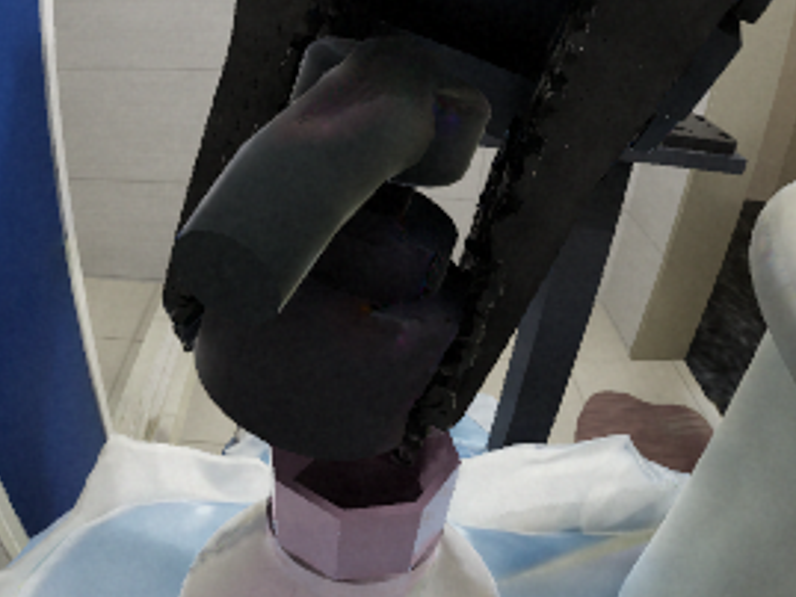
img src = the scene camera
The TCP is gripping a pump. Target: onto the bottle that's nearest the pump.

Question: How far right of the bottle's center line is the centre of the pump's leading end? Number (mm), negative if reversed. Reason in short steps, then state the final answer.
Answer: Lower end at (310, 370), bottle at (363, 443)
Gap along the axis ≈ 6.7 mm
Pushed straight on, it lands at (309, 408)
Its miss has a component of 55.8 px left
Scale that way ≈ 7.61 px/mm
Offset = 55.8 / 7.61 = 7.3 mm
=> -7.3
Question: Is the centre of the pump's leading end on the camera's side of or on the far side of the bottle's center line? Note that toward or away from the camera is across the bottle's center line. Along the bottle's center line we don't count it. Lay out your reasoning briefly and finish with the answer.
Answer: Lower end at (310, 370), bottle at (363, 443)
Gap along the axis ≈ 6.7 mm
Pushed straight on, it lands at (309, 408)
Its miss has a component of 31.4 px away from the camera
Scale that way ≈ 5.33 px/mm
Offset = 31.4 / 5.33 = 5.9 mm
=> Far side
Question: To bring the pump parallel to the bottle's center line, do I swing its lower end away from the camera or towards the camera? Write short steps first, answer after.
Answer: If it were straight, the pump would be seen about 49° from end-on
It's seen about 52° from end-on
Its back end leans 52 - 49 = 3° away from the camera, so its lower end points towards the camera
=> Away
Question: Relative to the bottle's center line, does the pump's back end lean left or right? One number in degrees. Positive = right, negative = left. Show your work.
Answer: Lower end at (310, 370)
30 mm back along its center line: (386, 159)
If it were straight, that would be at (320, 150)
The difference has a component of 66.7 px right
At about 9.44 px/mm, that's 66.7 / 9.44 = 7.1 mm
Its back end leans asin(7.1 / 30) = 14° that way, so its lower end points left
=> 14
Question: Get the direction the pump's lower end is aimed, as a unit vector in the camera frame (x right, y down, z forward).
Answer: [-0.32, 0.85, 0.42]
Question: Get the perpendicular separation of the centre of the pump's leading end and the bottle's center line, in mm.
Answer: 9.4 mm
